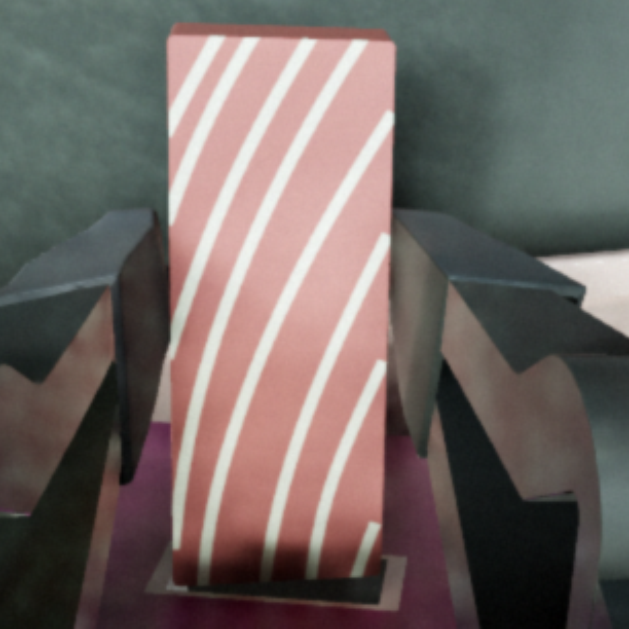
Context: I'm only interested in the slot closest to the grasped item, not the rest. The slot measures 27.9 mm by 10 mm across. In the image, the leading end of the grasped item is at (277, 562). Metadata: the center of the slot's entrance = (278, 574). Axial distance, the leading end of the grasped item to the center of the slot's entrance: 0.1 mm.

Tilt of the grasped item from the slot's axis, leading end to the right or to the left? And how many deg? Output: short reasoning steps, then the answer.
Leading end at (277, 562)
50 mm back along its center line: (280, 204)
If it were straight, that would be at (272, 203)
The difference has a component of 8.1 px to the right
At about 7.9 px/mm, that's 8.1 / 7.9 = 1.0 mm
Its tail end leans asin(1.0 / 50) = 1° that way, so its leading end points to the left
Answer: Left, 1 deg
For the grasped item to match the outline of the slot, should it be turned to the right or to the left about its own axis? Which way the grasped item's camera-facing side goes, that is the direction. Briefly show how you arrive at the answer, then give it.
Across its leading end, its midline runs from (174, 566) to (377, 557)
Matched to the slot, that would run from (178, 553) to (377, 571)
So it's rolled about 13° to the right
Answer: Left
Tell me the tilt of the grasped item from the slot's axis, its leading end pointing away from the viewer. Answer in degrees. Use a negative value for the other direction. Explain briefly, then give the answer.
If it were straight, the grasped item would be seen about 57° from end-on
It's seen about 57° from end-on
Its tail end leans 57 - 57 = 0°
Answer: 0
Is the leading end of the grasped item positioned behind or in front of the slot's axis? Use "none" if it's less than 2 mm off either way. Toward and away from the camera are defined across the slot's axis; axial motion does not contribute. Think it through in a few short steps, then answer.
Leading end at (277, 562), slot at (278, 574)
Gap along the axis ≈ 0.1 mm
Pushed straight in, it lands at (277, 562)
Its miss has a component of 11.3 px away from the viewer
Scale that way ≈ 4.45 px/mm
Offset = 11.3 / 4.45 = 2.5 mm
Answer: Behind
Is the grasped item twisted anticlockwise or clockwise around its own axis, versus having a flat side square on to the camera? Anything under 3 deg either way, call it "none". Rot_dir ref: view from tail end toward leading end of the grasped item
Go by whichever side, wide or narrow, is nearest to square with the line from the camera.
none
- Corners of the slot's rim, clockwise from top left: (186, 545), (387, 559), (379, 605), (165, 589)
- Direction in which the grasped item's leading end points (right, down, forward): [-0.03, 0.98, 0.18]
